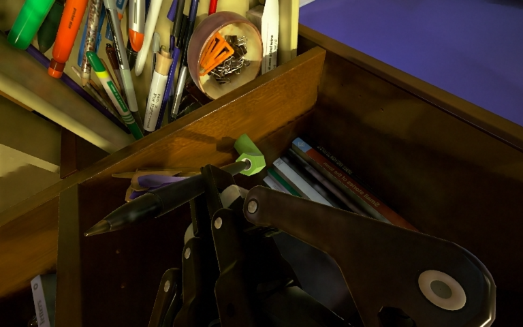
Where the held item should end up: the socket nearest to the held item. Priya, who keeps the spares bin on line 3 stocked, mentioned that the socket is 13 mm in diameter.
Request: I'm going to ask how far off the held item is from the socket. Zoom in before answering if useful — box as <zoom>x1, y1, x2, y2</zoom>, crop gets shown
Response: <zoom>190, 110, 290, 210</zoom>
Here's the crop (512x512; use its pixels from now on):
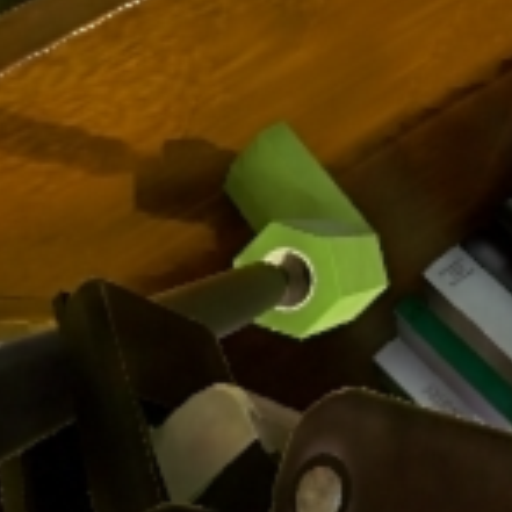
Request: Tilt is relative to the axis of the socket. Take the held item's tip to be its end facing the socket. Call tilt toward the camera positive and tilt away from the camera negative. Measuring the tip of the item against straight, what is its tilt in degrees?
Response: -3°
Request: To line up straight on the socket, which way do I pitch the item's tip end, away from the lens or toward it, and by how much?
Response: Toward the lens, 3°
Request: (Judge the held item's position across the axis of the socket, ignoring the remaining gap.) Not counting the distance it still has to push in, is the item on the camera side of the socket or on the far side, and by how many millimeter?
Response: On the camera side, 1.6 mm.
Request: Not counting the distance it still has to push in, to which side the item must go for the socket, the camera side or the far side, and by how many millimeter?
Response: To the far side, 1.6 mm.
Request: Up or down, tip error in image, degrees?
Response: Up 5°
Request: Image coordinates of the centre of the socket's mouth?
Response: (285, 279)
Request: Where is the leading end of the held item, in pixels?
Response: (278, 278)
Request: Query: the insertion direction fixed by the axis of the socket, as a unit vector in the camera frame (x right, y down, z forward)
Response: [0.29, -0.06, 0.96]
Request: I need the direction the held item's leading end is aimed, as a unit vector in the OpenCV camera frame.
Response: [0.21, -0.13, 0.97]
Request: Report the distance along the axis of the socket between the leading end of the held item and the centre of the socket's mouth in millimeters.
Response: 8.0 mm
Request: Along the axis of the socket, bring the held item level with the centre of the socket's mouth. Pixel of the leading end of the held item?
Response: (291, 276)
